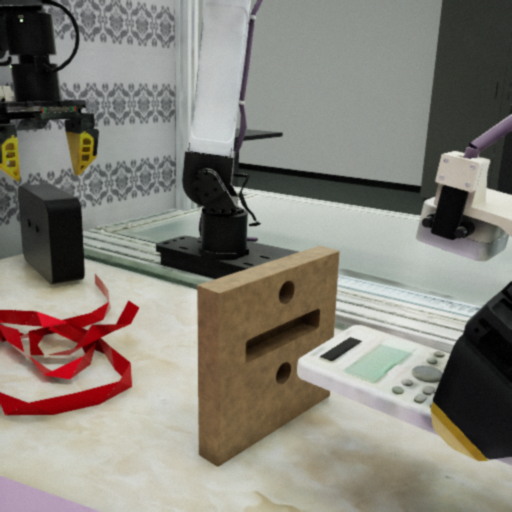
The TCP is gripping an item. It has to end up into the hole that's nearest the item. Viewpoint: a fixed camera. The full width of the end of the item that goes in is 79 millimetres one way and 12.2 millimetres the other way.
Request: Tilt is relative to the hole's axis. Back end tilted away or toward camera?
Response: away
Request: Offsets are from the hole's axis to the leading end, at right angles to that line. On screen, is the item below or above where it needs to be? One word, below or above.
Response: above
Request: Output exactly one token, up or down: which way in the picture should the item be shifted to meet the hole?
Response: down
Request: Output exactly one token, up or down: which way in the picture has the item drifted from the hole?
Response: up
